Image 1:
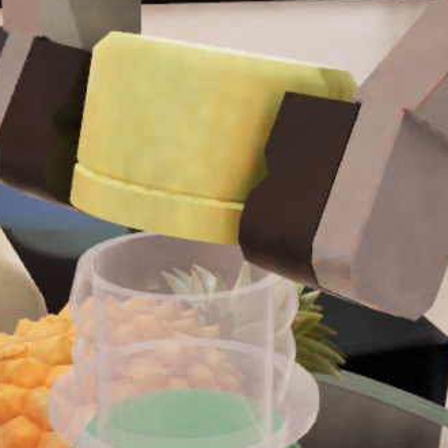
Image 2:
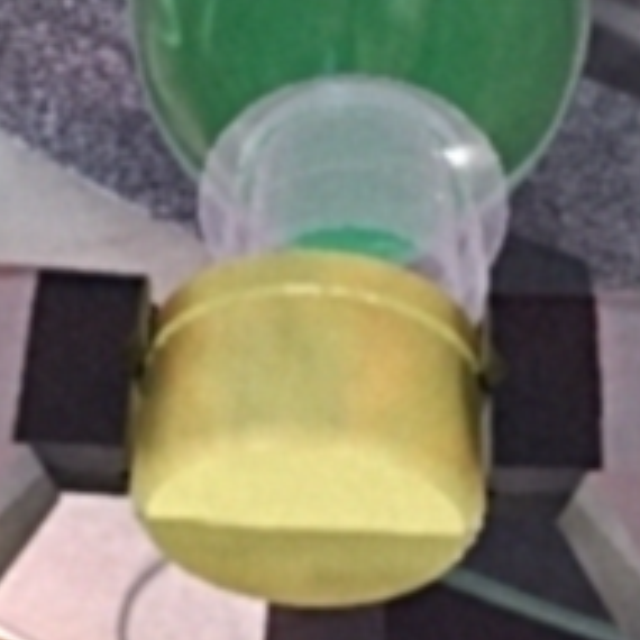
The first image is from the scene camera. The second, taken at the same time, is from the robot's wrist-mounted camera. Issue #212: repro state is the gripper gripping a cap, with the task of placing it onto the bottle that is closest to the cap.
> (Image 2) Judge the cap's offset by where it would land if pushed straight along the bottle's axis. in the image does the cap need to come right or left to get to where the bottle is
right
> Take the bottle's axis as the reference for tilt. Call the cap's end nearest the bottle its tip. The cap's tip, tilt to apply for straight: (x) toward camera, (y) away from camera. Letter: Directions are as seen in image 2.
y
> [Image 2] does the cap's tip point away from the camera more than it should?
no
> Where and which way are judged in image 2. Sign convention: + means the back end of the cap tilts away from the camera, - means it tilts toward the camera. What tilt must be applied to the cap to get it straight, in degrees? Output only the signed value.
-12
